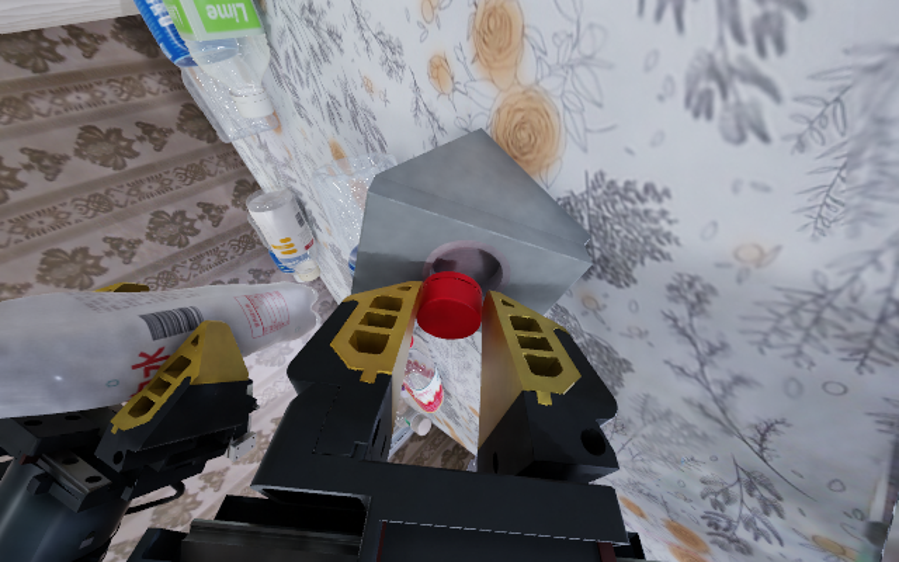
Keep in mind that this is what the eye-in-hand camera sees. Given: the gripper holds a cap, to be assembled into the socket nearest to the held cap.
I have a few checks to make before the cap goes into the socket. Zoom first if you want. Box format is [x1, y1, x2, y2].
[370, 220, 530, 380]
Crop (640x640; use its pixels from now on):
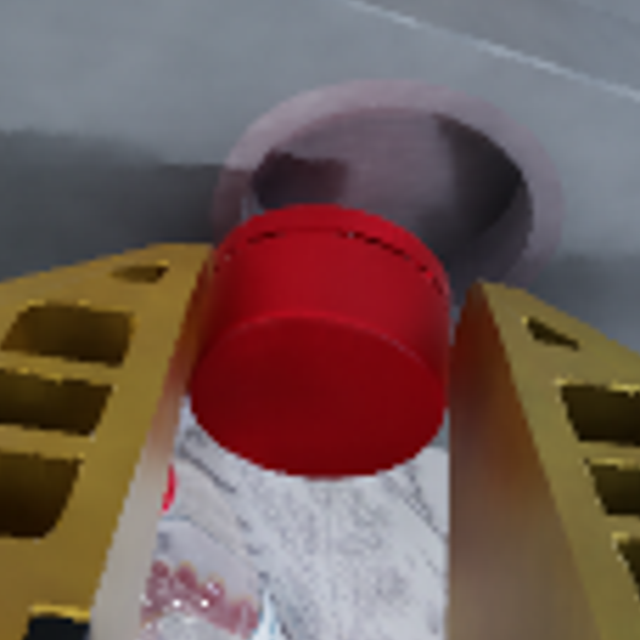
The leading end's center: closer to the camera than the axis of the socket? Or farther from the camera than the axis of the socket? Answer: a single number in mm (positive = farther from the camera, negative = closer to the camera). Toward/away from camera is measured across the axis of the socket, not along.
6
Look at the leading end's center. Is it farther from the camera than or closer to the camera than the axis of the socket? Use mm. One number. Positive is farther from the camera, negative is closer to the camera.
6
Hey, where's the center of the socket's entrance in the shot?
(384, 222)
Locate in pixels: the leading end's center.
(326, 294)
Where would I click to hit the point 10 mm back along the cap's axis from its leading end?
(318, 359)
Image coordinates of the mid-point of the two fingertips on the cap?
(332, 294)
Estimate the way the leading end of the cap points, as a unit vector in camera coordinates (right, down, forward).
[0.10, -0.70, 0.71]
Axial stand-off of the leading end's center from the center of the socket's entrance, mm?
6 mm
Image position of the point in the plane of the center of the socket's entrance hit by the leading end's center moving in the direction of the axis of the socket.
(328, 259)
